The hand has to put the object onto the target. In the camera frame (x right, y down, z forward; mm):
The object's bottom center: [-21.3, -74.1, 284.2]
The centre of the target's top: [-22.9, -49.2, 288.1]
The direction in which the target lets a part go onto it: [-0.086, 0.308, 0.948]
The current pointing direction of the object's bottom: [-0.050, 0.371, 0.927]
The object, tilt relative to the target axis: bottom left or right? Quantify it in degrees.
2° right
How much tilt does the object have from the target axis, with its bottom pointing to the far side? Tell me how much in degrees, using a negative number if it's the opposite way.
-4
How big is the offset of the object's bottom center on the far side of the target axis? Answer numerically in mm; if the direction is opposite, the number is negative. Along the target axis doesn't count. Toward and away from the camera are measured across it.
22
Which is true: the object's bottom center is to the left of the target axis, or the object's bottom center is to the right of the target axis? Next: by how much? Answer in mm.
1 mm right
